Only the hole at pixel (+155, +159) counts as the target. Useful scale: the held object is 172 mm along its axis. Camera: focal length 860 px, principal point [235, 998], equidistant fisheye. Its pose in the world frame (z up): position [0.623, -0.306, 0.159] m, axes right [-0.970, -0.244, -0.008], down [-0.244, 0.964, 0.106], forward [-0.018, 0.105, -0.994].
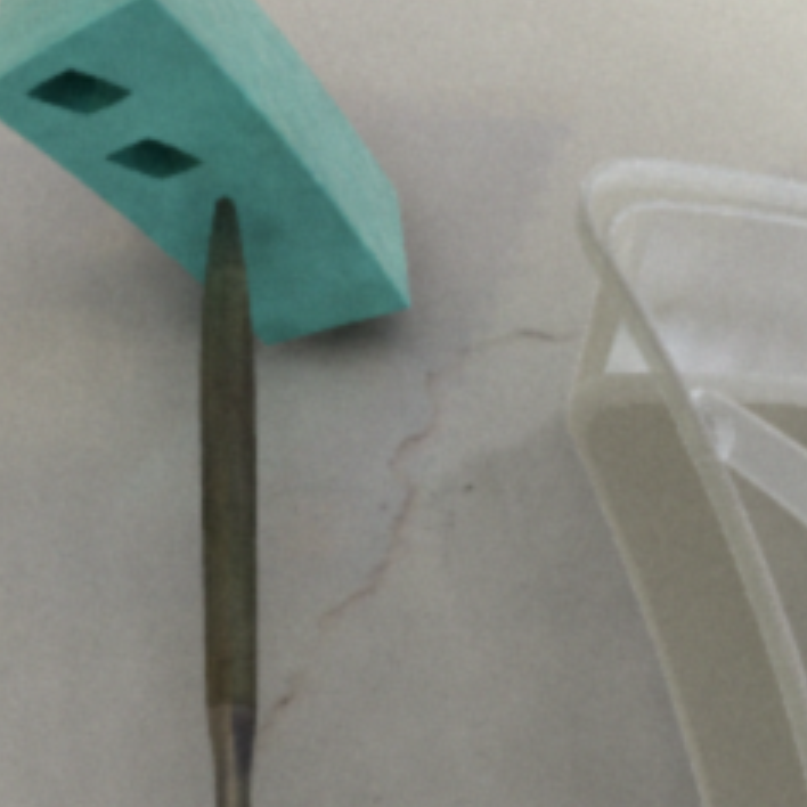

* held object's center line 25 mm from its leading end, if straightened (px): [222, 313]
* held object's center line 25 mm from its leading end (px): [225, 304]
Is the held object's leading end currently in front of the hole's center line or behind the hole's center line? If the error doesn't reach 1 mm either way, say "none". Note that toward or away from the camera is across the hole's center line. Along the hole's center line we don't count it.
behind
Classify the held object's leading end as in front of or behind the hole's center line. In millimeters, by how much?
6 mm behind
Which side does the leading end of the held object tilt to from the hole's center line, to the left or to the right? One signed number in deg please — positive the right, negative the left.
-1
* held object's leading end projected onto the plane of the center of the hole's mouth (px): [225, 188]
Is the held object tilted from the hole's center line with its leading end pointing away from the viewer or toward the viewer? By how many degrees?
4 degrees away
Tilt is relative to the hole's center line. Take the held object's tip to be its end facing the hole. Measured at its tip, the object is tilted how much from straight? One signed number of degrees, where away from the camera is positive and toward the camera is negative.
+4°
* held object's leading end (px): [225, 199]
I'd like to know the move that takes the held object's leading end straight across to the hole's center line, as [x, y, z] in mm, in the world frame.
[9.5, 2.3, 7.1]
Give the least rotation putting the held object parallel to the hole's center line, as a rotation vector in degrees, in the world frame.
[-4, -1, -1]
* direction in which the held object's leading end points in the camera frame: [-0.01, -1.00, -0.03]
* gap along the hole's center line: 3 mm
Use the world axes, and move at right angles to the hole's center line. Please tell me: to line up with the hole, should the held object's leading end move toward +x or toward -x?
+x
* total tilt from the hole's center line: 4 degrees
